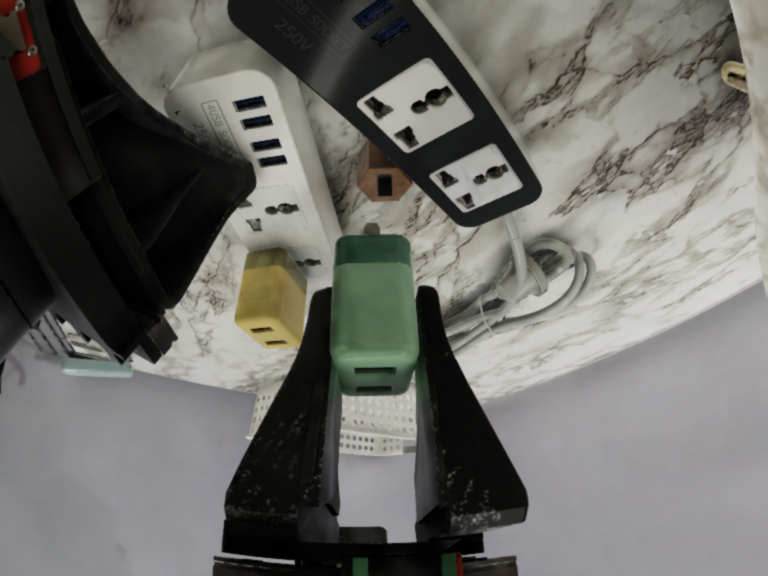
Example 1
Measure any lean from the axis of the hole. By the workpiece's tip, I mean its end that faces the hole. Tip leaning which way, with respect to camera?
Away from the camera.
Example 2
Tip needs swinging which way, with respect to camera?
Toward the camera.
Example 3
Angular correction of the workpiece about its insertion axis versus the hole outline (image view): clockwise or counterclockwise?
counterclockwise
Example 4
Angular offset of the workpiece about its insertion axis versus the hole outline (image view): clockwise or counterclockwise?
clockwise
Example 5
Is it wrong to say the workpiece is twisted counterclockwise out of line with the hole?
Yes
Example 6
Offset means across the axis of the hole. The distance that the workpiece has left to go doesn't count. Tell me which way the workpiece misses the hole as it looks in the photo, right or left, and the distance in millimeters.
Left, 6 millimeters
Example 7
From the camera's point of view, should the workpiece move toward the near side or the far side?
Toward the far side.
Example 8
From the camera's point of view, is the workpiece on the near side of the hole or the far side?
The near side.
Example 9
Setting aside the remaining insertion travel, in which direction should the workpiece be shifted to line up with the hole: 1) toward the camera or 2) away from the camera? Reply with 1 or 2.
2
